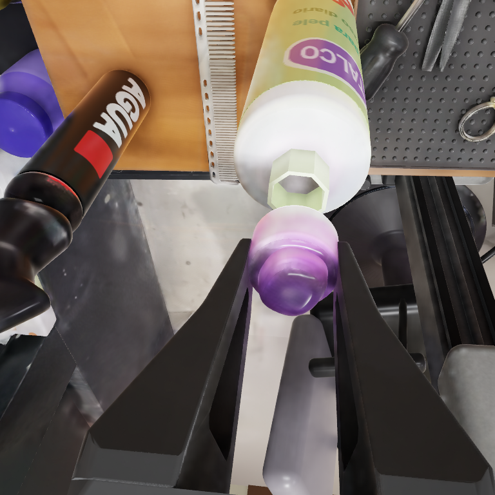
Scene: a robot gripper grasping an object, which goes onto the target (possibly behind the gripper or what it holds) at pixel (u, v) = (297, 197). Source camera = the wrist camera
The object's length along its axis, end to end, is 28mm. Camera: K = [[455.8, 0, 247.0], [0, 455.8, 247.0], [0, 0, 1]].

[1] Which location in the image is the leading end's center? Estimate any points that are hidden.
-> [295, 240]
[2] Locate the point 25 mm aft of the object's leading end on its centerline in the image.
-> [290, 291]
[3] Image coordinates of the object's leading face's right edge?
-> [338, 244]
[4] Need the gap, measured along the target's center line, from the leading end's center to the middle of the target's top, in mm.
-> 19.6 mm
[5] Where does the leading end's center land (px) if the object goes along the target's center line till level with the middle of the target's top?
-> [298, 203]
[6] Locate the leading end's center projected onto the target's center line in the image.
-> [294, 234]
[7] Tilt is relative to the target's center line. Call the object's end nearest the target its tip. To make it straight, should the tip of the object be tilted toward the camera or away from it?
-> The tip should be tilted 7° toward the camera.
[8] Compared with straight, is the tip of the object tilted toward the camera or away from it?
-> The tip is tilted 7° away from the camera.
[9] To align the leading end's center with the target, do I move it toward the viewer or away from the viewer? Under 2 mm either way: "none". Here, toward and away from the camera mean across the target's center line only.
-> Toward
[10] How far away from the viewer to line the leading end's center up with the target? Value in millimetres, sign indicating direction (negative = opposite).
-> -2.6
